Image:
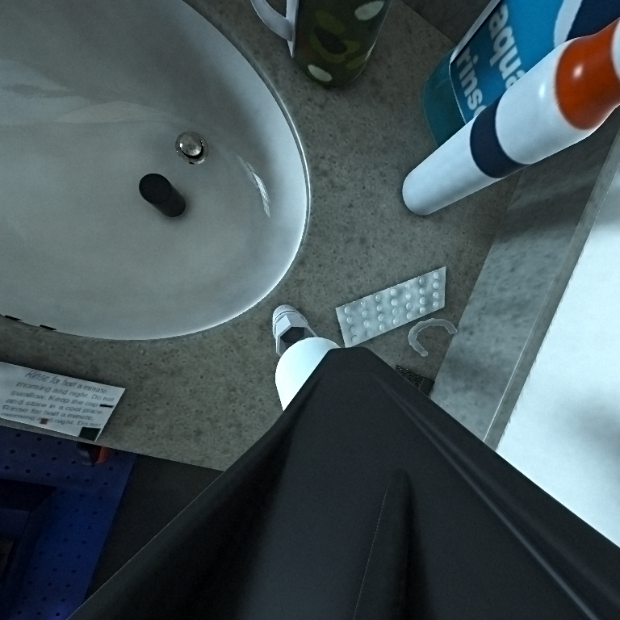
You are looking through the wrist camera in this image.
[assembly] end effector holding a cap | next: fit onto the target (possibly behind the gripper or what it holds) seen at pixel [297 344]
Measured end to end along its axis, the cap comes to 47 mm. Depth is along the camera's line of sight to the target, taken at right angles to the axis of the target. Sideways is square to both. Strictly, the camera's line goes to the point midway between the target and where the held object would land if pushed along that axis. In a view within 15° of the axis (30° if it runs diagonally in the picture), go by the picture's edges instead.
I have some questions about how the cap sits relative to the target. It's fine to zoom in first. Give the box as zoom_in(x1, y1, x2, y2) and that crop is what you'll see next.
zoom_in(250, 300, 400, 450)
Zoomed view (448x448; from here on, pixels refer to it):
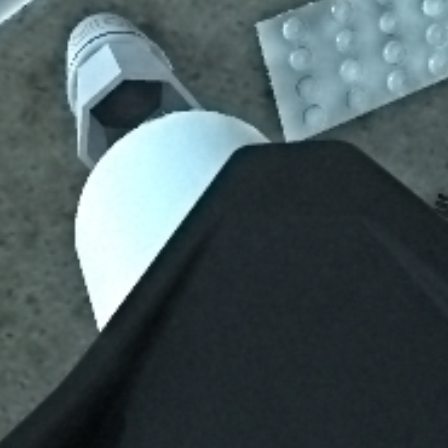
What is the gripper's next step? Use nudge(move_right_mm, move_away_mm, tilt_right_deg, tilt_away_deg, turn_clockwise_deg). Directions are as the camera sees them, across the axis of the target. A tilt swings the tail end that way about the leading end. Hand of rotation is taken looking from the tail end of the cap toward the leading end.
nudge(-0.6, -2.7, -4, -12, 0)
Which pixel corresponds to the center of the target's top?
(143, 133)
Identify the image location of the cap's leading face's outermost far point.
(214, 283)
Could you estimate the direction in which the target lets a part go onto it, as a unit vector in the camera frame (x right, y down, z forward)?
[-0.18, -0.10, 0.98]
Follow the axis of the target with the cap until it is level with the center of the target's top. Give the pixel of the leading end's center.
(151, 144)
